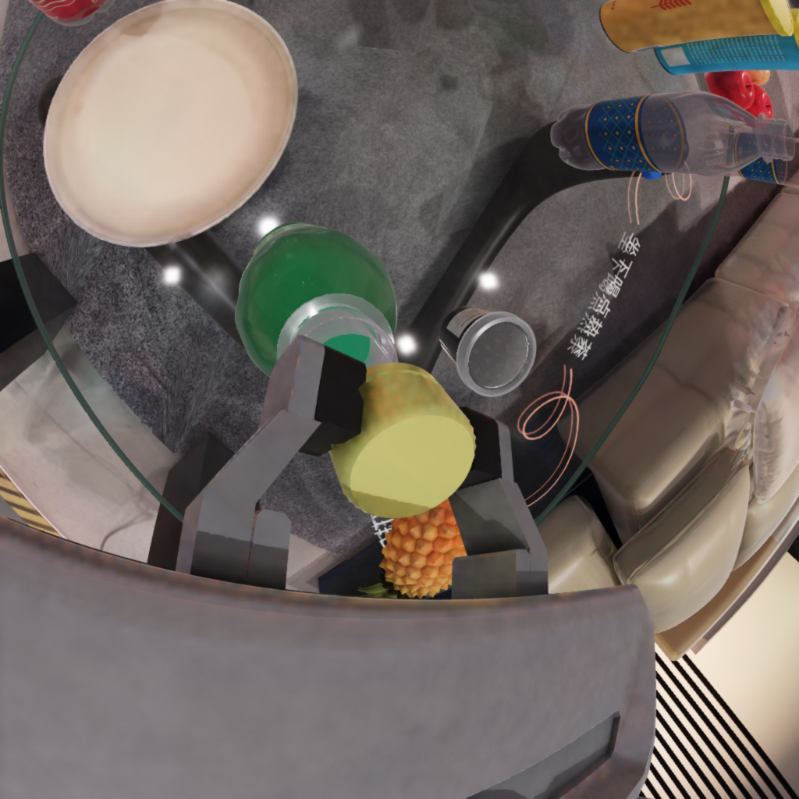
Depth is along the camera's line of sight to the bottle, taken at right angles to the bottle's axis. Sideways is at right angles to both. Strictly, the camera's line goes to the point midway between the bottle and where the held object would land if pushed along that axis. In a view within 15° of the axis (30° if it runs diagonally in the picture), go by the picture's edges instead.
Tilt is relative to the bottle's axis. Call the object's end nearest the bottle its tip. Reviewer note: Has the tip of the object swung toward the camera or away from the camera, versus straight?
The tip has swung 3.7° toward the camera.
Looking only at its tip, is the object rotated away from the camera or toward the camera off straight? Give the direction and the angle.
Toward the camera, 3.7°
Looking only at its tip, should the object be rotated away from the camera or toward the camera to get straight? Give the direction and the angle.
Away from the camera, 3.7°
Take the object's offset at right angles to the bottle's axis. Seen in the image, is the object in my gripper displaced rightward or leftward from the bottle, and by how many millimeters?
Rightward, 3 mm
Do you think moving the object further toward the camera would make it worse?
No
